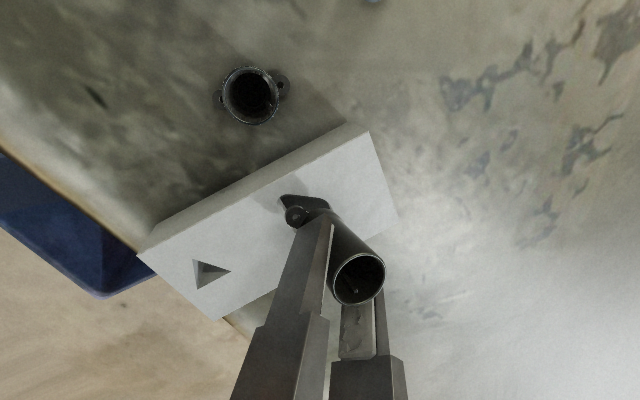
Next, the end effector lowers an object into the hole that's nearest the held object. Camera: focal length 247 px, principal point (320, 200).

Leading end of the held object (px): (319, 230)
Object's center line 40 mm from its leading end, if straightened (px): (344, 288)
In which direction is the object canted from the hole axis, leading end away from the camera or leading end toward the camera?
Away
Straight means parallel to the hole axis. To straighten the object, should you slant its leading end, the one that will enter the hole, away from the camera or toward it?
toward
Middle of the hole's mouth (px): (311, 217)
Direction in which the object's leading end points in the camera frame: [-0.31, -0.28, 0.91]
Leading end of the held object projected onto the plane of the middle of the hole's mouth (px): (313, 214)
